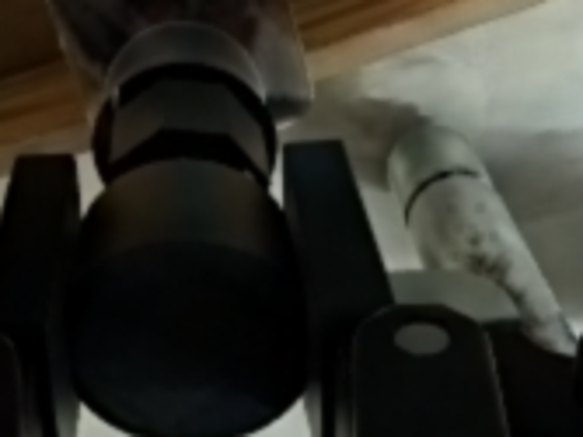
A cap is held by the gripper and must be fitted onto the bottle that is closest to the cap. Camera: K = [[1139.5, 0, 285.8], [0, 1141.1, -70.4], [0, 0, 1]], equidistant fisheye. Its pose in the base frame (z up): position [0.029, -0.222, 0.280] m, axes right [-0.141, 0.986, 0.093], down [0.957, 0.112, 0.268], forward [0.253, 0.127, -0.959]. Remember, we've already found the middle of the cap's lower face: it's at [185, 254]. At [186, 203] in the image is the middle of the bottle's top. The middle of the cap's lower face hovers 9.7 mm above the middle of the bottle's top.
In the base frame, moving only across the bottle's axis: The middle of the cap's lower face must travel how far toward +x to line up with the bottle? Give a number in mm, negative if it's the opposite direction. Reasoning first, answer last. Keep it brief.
Move to the right ≈ 0.2 mm, along [-0.13, 0.99, 0.00]
Move away from the viewer ≈ -1.6 mm, along [0.99, 0.13, 0.00]
x: 0.2 × -0.13 + -1.6 × 0.99 = -1.6 mm
Final answer: -1.6
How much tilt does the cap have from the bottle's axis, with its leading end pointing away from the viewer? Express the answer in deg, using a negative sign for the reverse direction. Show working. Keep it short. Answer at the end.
If it were straight, the cap would be seen about 32° from end-on
It's seen about 32° from end-on
Its back end leans 32 - 32 = 0°
Final answer: 0
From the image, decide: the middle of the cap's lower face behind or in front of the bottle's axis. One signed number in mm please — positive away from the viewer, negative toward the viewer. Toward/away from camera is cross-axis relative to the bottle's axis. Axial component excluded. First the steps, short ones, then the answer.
Leading end at [185, 254], bottle at [186, 203]
Gap along the axis ≈ 9.7 mm
Pushed straight on, it lands at [184, 213]
Its miss has a component of 10.8 px away from the viewer
Scale that way ≈ 6.88 px/mm
Offset = 10.8 / 6.88 = 1.6 mm
Final answer: 1.6
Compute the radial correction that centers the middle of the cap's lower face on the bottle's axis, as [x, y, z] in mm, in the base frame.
[-1.6, 0.0, 0.0]
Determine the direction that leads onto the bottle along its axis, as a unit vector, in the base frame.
[0.00, 0.00, -1.00]
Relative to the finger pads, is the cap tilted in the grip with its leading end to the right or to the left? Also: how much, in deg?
0 deg
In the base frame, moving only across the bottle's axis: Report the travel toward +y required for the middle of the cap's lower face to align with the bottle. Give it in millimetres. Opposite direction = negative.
0.0
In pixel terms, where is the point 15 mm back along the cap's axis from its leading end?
[187, 327]
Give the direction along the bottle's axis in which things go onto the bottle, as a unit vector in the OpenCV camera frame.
[-0.09, -0.27, 0.96]
